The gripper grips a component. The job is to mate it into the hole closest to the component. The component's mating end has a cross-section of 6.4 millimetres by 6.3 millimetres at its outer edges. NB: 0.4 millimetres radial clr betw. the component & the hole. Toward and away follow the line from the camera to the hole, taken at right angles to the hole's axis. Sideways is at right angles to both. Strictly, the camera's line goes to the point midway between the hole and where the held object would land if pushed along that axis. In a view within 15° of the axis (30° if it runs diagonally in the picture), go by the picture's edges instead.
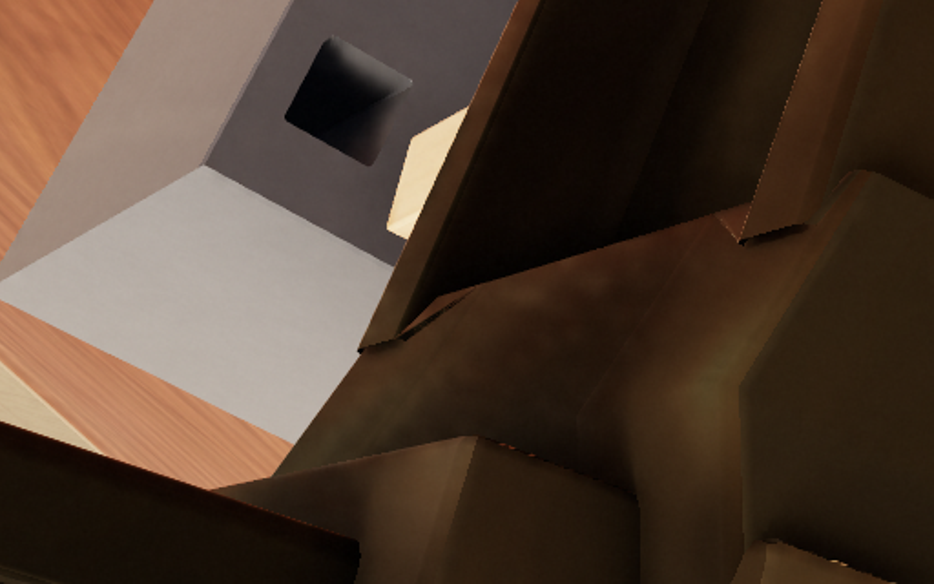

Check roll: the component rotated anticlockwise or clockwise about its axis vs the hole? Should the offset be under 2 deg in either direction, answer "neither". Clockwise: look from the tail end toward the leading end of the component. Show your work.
Across its leading end, its midline runs from [431, 250] to [458, 154]
Matched to the hole, that would run from [424, 246] to [465, 158]
So it's rolled about 9° anticlockwise
So: Anticlockwise
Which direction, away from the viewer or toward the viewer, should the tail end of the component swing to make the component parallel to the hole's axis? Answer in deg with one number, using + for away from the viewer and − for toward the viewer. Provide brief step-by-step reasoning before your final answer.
If it were straight, the component would be seen about 27° from end-on
It's seen about 29° from end-on
Its tail end leans 29 - 27 = 2° away from the viewer, so its leading end points toward the viewer
So: -2
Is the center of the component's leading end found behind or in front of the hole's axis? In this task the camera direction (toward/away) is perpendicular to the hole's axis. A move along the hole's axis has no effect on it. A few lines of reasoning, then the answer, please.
Leading end at [445, 201], hole at [350, 100]
Gap along the axis ≈ 26.8 mm
Pushed straight in, it lands at [271, 279]
Its miss has a component of 151.9 px toward the viewer
Scale that way ≈ 14.32 px/mm
Offset = 151.9 / 14.32 = 10.6 mm
So: In front
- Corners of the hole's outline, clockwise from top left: [328, 31], [414, 81], [371, 168], [282, 119]
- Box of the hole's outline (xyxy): [282, 31, 414, 168]
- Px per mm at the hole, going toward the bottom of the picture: 14.5
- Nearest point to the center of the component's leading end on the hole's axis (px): [526, 1]
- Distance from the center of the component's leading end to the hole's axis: 13.5 mm
